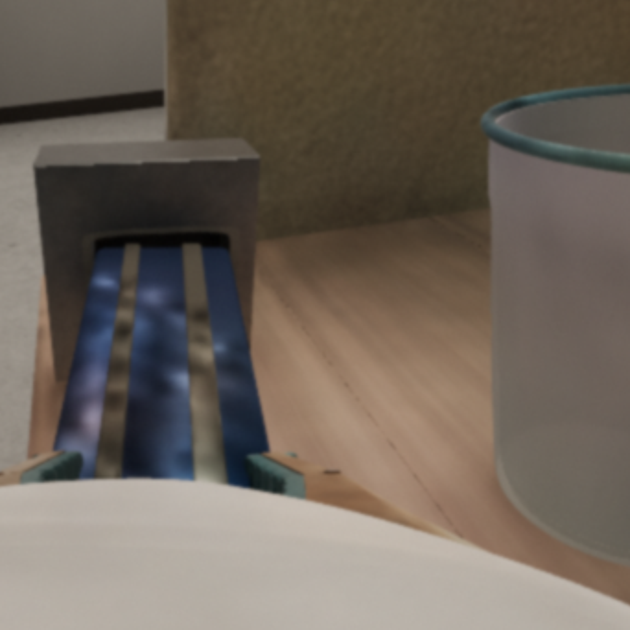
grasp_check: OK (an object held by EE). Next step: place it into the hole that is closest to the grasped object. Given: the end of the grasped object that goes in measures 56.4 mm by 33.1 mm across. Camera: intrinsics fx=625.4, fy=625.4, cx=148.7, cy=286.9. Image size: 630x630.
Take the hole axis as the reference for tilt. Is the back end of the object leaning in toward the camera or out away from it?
away

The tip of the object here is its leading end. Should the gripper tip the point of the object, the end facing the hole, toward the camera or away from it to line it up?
Away from it

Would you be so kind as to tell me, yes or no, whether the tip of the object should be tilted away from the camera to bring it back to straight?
Yes

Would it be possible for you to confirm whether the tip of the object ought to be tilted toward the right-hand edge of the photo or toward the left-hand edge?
It ought to be tilted toward the left-hand edge.
